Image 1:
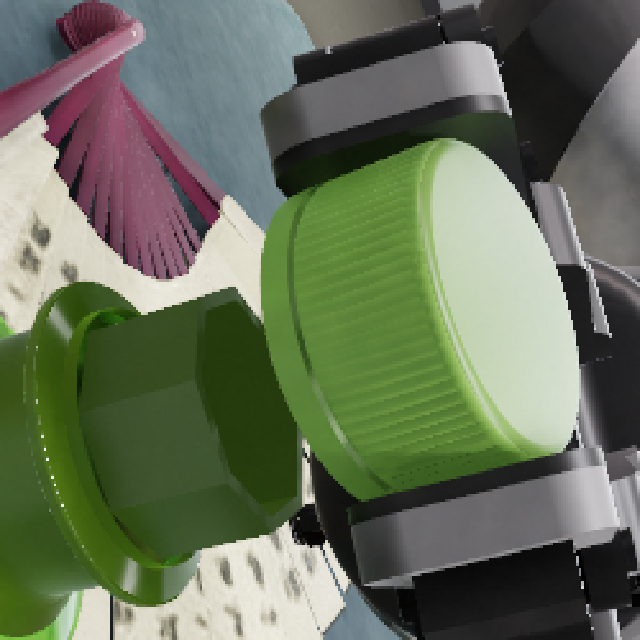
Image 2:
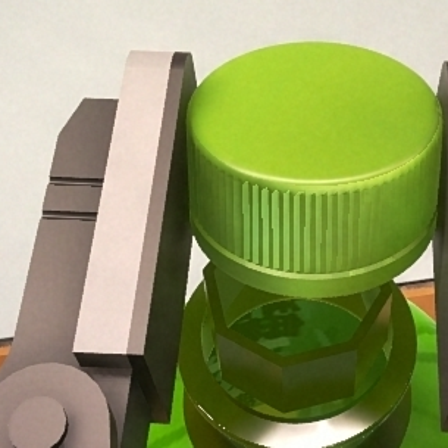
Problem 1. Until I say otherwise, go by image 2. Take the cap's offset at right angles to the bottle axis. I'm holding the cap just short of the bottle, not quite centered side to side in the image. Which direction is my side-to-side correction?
Leftward.
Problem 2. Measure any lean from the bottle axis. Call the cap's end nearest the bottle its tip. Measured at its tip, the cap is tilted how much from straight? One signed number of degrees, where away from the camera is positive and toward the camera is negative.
-12°
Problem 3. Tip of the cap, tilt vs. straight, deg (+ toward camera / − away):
12°
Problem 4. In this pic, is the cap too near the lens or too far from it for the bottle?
Too far
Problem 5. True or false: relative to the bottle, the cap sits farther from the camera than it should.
True
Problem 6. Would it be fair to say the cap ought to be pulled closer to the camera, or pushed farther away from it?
pulled
